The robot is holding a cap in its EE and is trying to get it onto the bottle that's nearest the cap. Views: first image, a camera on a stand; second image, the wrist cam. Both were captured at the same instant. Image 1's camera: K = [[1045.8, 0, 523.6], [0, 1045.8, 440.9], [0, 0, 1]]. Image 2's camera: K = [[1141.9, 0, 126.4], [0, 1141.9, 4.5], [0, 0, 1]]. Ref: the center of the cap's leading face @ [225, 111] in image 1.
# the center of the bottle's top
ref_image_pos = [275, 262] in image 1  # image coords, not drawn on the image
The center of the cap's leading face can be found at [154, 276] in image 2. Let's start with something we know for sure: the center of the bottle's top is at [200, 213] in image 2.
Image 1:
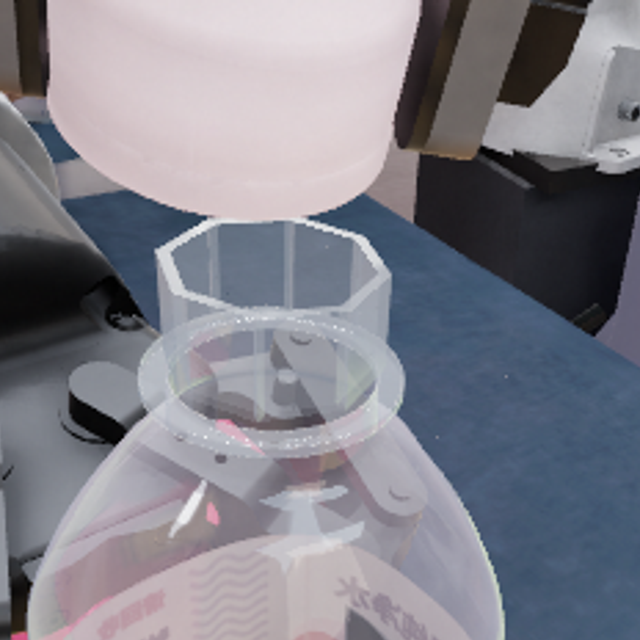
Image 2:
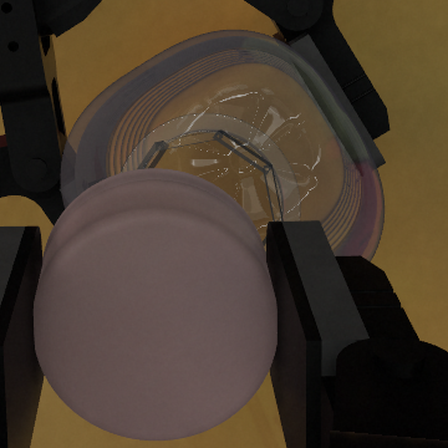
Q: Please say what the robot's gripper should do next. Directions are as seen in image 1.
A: Swing the cap's tail end 7° left and 16° away from the camera, pivoting on its leading end. Move the cap 4.8 mm right and 7.4 mm away from the camera. Then push it straight on.
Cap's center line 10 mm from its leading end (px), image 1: [236, 18]
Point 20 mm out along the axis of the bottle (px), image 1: [274, 88]
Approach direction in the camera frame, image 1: [-0.13, 0.81, 0.58]
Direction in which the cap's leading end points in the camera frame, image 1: [-0.30, 0.61, 0.73]
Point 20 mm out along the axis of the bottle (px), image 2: [190, 224]
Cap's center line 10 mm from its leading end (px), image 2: [154, 307]
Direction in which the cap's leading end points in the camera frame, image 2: [0.02, -0.18, 0.98]
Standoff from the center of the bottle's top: 19.9 mm
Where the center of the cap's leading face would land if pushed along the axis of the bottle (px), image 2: [169, 259]
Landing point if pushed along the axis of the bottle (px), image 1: [231, 292]
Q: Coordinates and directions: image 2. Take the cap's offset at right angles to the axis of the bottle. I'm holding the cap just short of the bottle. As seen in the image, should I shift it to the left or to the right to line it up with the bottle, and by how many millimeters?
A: To the right, 5.1 mm
